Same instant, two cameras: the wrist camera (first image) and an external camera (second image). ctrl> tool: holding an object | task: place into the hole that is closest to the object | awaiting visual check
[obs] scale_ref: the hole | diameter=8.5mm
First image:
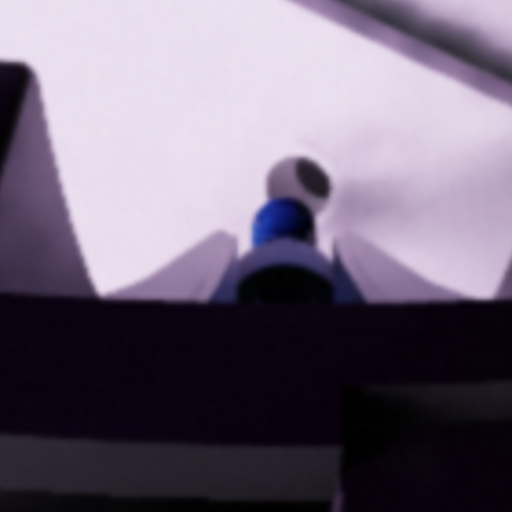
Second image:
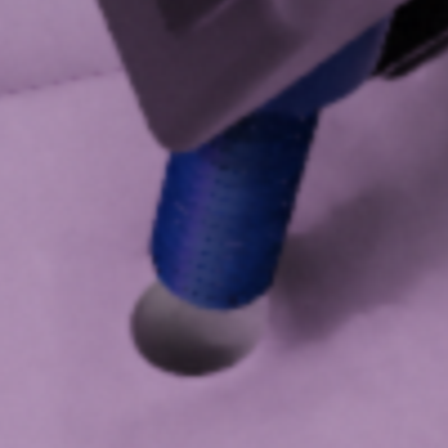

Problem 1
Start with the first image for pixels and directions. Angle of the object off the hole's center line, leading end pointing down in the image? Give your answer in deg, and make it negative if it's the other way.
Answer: -7

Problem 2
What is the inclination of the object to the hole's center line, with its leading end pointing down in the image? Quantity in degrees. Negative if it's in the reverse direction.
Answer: -7

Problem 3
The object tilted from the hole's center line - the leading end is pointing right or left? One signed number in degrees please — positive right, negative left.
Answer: -17

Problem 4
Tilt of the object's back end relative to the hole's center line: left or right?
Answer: Right

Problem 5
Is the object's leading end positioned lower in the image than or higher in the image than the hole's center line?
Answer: Lower

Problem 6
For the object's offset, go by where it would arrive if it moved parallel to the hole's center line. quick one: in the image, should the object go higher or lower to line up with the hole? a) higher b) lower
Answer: a

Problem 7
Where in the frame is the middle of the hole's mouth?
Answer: [298, 188]

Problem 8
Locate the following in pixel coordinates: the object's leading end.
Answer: [284, 225]

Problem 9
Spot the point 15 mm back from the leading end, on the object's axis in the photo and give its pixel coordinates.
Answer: [284, 270]

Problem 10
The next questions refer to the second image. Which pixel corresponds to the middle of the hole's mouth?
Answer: [199, 317]

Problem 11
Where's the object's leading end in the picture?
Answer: [211, 259]

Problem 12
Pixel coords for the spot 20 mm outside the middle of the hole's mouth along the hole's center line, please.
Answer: [145, 120]

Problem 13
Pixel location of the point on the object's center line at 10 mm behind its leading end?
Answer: [239, 151]

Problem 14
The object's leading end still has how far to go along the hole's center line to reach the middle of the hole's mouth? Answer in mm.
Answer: 8.8 mm

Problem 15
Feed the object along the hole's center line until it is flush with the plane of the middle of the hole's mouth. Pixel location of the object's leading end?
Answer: [233, 341]

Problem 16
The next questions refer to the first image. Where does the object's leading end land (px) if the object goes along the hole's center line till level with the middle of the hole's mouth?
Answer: [303, 210]
